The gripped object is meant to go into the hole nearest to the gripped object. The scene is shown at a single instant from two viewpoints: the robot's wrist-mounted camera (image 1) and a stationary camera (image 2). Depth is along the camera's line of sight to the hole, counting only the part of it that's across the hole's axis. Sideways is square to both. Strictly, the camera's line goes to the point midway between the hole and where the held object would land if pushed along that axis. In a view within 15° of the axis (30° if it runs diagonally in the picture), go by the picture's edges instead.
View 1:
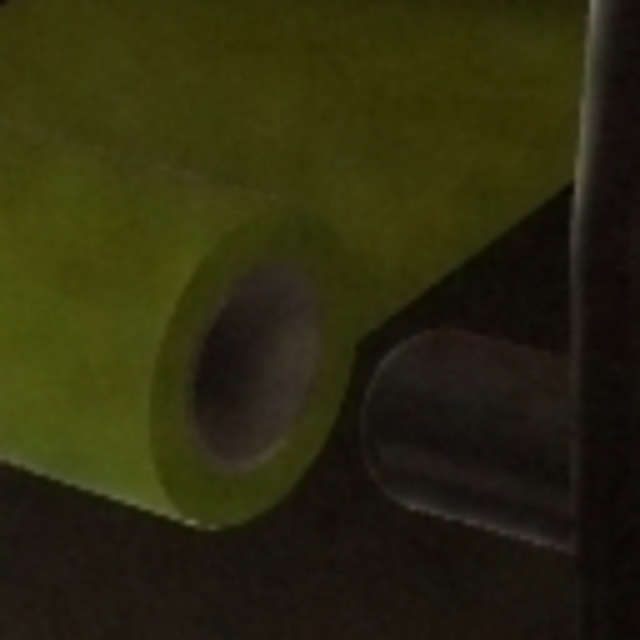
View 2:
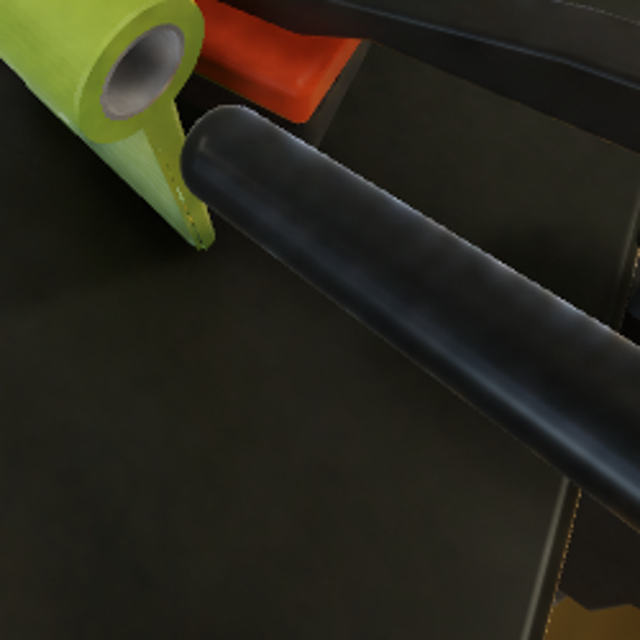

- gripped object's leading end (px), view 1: (396, 408)
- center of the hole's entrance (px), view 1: (257, 367)
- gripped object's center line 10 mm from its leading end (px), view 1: (540, 446)
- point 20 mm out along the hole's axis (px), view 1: (553, 459)
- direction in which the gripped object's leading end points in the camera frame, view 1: [-0.83, -0.16, 0.53]
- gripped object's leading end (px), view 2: (199, 137)
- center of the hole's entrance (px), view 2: (144, 73)
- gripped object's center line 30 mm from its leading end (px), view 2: (558, 381)
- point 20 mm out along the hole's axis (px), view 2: (312, 205)
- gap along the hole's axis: 8.3 mm
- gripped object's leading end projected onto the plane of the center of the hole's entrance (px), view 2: (139, 88)
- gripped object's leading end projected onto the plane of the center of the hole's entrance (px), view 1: (278, 371)

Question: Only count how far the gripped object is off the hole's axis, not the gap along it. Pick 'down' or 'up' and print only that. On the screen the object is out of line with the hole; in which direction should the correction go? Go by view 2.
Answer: up

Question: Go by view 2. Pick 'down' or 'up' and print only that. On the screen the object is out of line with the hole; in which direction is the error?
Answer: down

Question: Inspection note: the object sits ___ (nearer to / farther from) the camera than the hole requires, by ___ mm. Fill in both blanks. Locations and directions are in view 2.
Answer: Farther from, 1.4 mm

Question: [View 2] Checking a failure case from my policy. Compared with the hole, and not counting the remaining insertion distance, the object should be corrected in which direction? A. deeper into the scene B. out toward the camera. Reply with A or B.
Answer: B

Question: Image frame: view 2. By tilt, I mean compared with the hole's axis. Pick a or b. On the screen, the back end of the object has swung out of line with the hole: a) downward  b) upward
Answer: b

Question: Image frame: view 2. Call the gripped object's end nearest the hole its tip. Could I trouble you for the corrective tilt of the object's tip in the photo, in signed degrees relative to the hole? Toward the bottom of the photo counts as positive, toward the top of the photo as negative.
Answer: -4.9°
